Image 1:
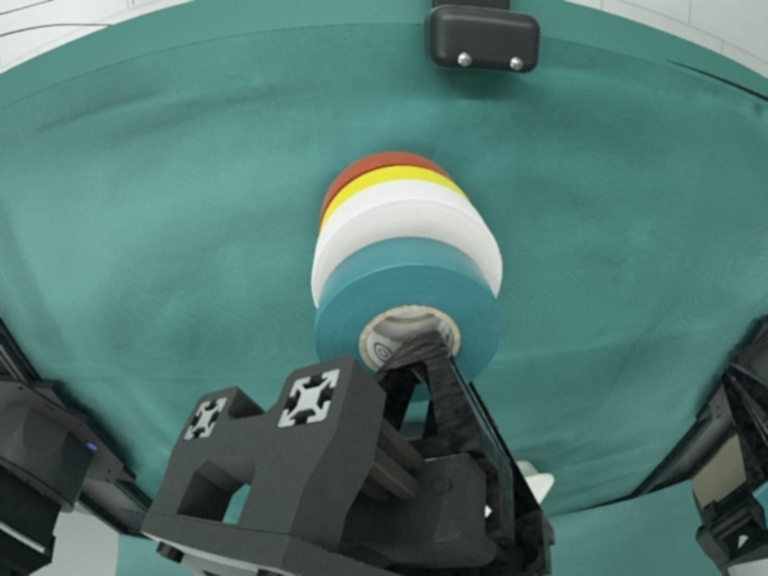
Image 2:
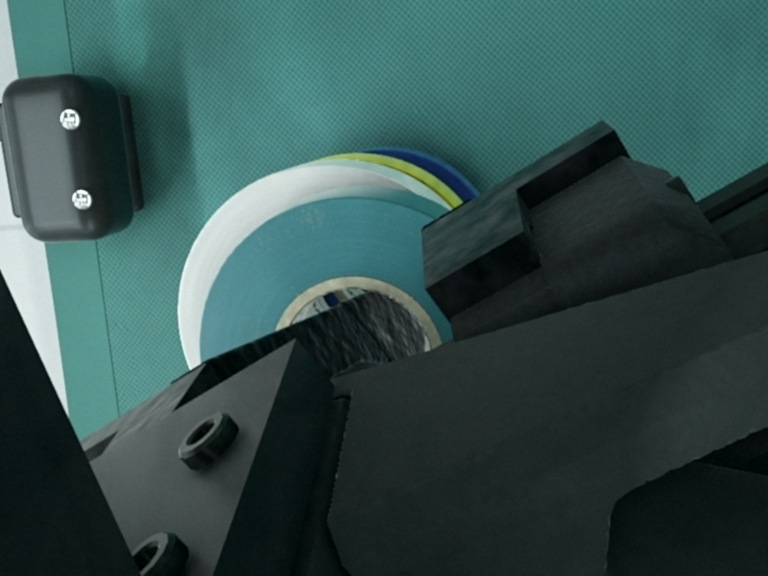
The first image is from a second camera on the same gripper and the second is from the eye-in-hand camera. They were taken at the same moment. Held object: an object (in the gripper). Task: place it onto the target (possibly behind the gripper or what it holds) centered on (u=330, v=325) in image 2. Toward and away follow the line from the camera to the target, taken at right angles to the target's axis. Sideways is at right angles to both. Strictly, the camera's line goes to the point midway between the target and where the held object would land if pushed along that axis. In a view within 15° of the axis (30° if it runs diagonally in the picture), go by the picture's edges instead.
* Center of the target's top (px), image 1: [409, 288]
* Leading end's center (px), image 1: [405, 313]
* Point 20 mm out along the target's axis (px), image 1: [416, 321]
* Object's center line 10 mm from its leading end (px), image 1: [407, 329]
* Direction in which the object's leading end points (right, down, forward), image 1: [-0.04, -0.58, 0.81]
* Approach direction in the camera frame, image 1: [-0.07, -0.59, 0.81]
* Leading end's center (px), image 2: [369, 334]
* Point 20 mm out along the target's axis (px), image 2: [313, 349]
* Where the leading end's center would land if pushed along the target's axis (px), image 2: [371, 330]
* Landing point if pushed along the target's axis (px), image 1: [404, 308]
